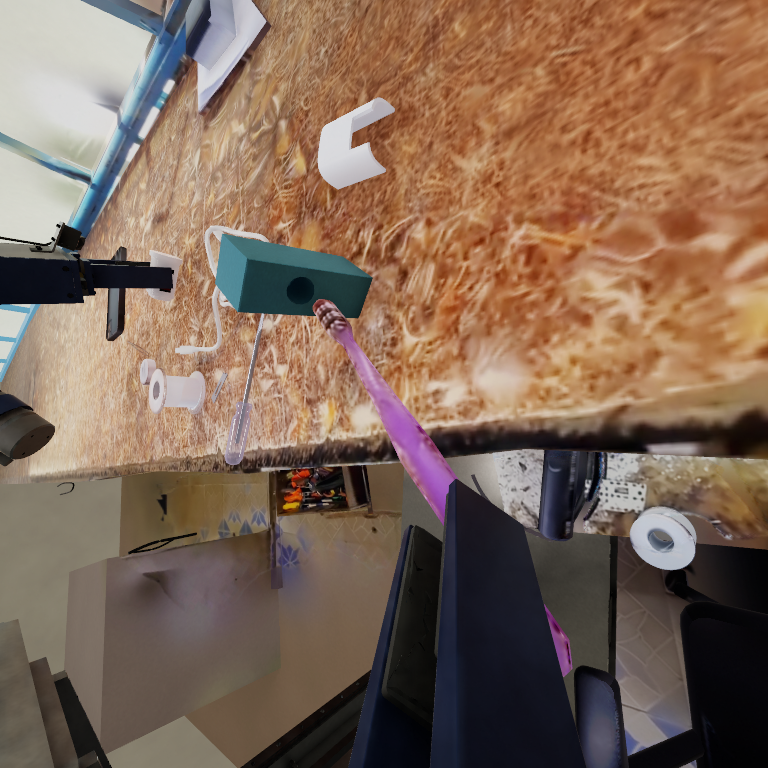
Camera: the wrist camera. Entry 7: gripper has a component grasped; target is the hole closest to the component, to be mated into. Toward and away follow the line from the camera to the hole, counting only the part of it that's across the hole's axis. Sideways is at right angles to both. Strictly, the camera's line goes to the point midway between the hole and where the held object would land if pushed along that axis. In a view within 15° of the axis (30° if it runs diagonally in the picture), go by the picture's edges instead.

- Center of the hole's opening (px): x=300, y=291
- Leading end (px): x=321, y=303
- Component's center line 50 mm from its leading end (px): x=357, y=358
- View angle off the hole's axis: 37°
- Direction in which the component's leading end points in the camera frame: [-0.46, -0.66, 0.60]
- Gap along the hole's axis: 25 mm
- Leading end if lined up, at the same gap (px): x=320, y=309
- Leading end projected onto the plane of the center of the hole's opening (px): x=301, y=285
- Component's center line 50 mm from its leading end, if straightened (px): x=371, y=349
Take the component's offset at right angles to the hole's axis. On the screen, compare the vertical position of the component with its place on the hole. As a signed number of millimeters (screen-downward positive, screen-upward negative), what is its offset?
-3 mm
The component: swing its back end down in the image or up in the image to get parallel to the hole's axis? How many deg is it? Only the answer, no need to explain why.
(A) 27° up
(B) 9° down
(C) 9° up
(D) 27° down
C
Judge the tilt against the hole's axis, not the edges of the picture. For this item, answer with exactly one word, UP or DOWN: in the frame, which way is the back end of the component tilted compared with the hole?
DOWN
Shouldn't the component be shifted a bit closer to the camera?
No
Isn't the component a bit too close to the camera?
Yes
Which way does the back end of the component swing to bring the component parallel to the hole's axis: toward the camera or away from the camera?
Away
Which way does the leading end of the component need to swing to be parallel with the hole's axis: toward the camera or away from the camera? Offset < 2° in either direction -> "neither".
Toward
